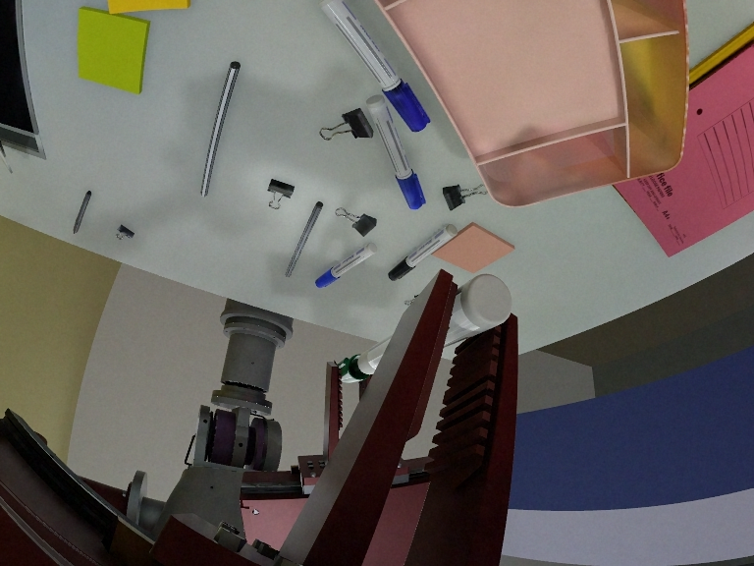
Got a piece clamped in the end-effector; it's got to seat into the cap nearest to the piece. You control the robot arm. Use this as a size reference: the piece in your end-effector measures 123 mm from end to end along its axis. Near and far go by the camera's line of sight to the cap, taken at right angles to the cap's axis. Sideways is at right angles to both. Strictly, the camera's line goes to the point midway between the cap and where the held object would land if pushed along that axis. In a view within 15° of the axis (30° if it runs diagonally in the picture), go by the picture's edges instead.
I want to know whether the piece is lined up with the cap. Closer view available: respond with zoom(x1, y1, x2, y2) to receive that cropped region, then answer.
zoom(320, 320, 420, 420)
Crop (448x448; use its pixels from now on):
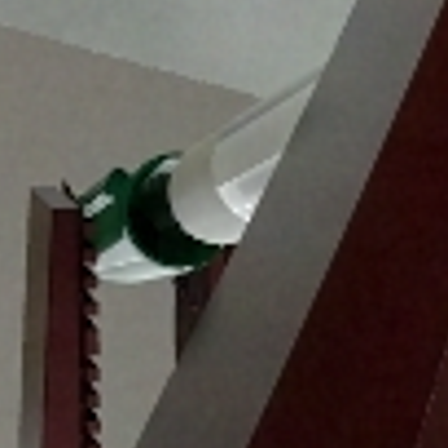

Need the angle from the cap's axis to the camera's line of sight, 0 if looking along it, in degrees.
15

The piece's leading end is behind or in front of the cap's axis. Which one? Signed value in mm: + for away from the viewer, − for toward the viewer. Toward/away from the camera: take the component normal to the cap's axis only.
2.0

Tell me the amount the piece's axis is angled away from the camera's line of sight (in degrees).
16

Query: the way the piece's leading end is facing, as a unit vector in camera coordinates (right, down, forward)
[-0.27, 0.34, 0.90]

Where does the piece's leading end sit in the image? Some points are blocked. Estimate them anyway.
(218, 192)

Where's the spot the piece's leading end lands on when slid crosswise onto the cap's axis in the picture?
(203, 197)

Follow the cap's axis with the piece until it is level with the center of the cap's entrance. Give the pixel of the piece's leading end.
(193, 206)

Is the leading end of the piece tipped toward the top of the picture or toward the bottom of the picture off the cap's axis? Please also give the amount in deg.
1° up

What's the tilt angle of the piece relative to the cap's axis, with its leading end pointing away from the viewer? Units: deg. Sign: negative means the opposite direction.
1

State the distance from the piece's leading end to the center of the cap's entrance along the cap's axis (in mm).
13.2

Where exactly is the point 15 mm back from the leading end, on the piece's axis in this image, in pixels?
(249, 177)

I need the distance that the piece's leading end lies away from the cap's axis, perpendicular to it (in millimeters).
2.0
